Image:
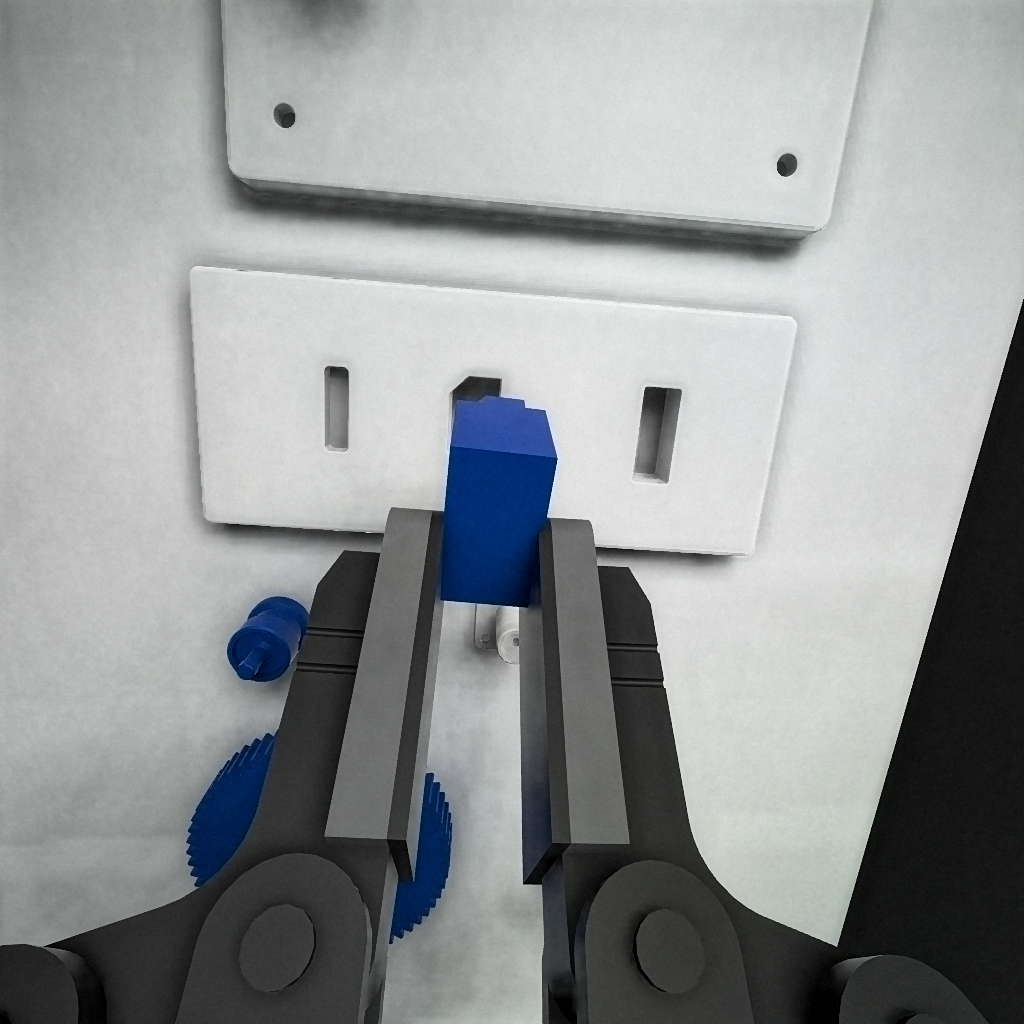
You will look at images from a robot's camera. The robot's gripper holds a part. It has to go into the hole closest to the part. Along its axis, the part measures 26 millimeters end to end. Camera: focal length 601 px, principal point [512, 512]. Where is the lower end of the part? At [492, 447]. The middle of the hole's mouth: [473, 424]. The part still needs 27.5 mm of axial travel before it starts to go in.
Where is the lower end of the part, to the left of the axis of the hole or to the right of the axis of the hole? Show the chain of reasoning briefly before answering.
Leading end at [492, 447], hole at [473, 424]
Gap along the axis ≈ 27.5 mm
Pushed straight in, it lands at [491, 424]
Its miss has a component of 18.5 px to the right
Scale that way ≈ 4.99 px/mm
Offset = 18.5 / 4.99 = 3.7 mm
=> right
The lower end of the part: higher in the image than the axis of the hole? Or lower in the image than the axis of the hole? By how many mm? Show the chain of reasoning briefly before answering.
Leading end at [492, 447], hole at [473, 424]
Gap along the axis ≈ 27.5 mm
Pushed straight in, it lands at [491, 424]
Its miss has a component of 0.4 px toward the bottom of the picture
Scale that way ≈ 5.0 px/mm
Offset = 0.4 / 5.0 = 0.1 mm
=> 0.1 mm lower
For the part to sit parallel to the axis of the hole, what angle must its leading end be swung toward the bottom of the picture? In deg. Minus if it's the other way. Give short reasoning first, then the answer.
Leading end at [492, 447]
20 mm back along its center line: [492, 508]
If it were straight, that would be at [492, 474]
The difference has a component of 35.1 px toward the bottom of the picture
At about 7.72 px/mm, that's 35.1 / 7.72 = 4.5 mm
Its rear end leans asin(4.5 / 20) = 13° that way, so its leading end points toward the top of the picture
=> 13
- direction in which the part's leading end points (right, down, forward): [-0.03, -0.48, 0.88]
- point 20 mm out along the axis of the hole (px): [470, 439]
